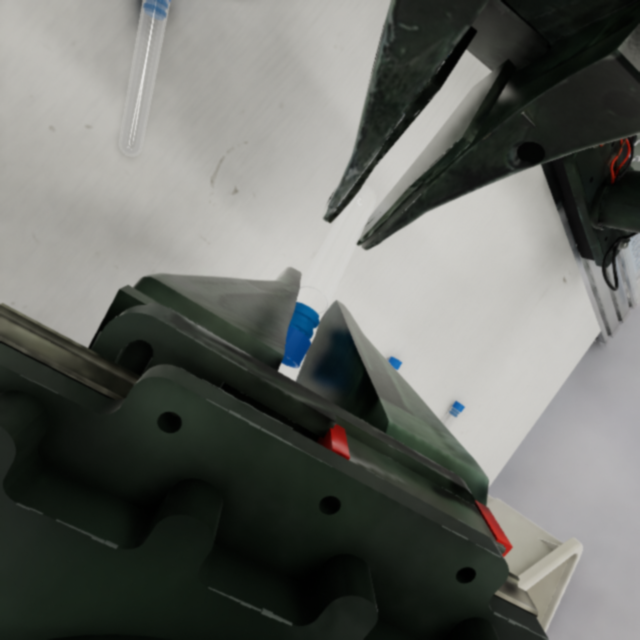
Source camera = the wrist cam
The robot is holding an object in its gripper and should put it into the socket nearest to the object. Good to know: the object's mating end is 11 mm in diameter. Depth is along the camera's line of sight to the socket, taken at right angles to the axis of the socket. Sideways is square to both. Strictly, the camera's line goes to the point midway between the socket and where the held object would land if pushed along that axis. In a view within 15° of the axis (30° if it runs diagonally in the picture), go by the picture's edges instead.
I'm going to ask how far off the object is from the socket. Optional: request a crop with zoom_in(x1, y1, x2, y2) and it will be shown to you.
zoom_in(280, 220, 430, 370)
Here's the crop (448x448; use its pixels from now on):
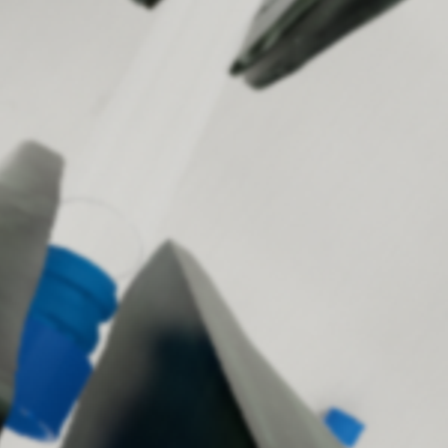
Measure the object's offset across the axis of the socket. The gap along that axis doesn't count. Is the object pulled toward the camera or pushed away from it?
pulled
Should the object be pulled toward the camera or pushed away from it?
pushed
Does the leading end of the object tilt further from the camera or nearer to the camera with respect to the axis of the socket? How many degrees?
nearer, 24.4°
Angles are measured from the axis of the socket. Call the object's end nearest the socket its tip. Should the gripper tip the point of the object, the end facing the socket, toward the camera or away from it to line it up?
Away from it
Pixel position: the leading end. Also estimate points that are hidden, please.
(76, 269)
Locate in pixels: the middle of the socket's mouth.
(92, 241)
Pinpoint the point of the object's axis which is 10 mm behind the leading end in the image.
(30, 352)
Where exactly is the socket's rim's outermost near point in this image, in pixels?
(109, 208)
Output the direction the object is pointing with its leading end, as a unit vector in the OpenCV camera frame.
[0.45, -0.84, 0.31]
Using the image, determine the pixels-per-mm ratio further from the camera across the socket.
6.2
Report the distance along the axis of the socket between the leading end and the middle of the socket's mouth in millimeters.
12.1 mm
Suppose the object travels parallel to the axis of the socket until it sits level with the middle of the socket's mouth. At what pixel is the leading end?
(114, 196)
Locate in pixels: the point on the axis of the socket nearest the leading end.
(55, 313)
